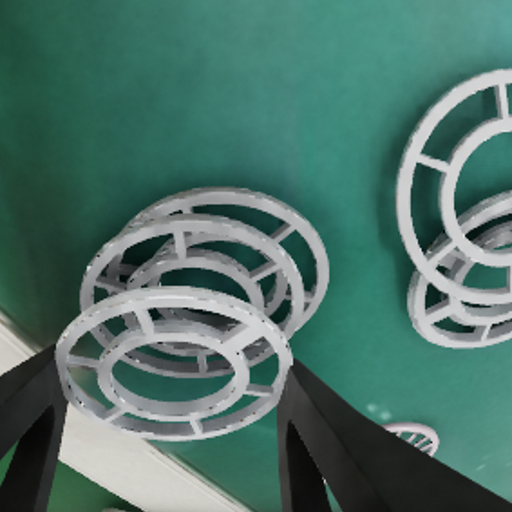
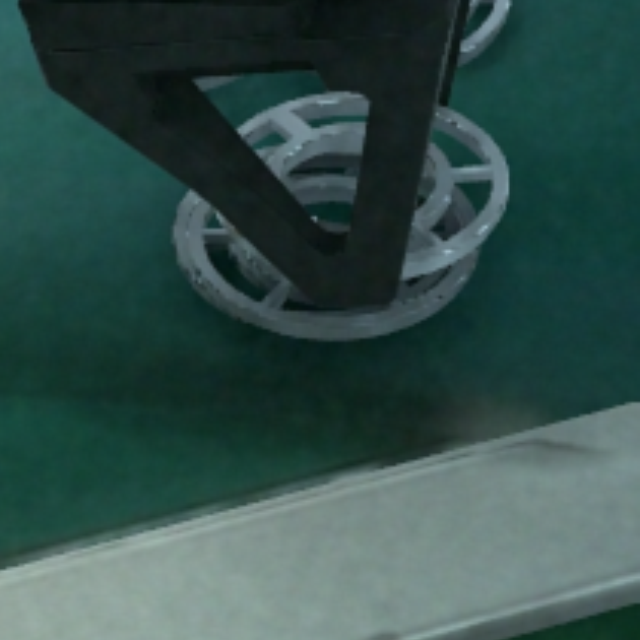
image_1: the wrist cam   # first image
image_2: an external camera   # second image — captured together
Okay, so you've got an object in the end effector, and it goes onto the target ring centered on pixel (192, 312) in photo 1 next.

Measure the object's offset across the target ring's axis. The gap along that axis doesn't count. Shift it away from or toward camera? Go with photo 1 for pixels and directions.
Toward

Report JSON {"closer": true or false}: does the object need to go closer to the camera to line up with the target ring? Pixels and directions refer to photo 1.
{"closer": true}
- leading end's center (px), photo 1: (173, 366)
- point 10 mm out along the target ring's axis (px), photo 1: (192, 345)
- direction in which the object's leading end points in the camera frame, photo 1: [-0.02, -0.63, 0.78]
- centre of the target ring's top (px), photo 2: (333, 232)
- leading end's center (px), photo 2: (358, 196)
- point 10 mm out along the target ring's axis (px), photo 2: (333, 188)
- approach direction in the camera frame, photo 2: [0.08, 0.76, 0.64]
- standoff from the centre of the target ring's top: 1.21 cm
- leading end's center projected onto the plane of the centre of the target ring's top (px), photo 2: (357, 249)
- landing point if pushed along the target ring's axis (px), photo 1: (174, 326)
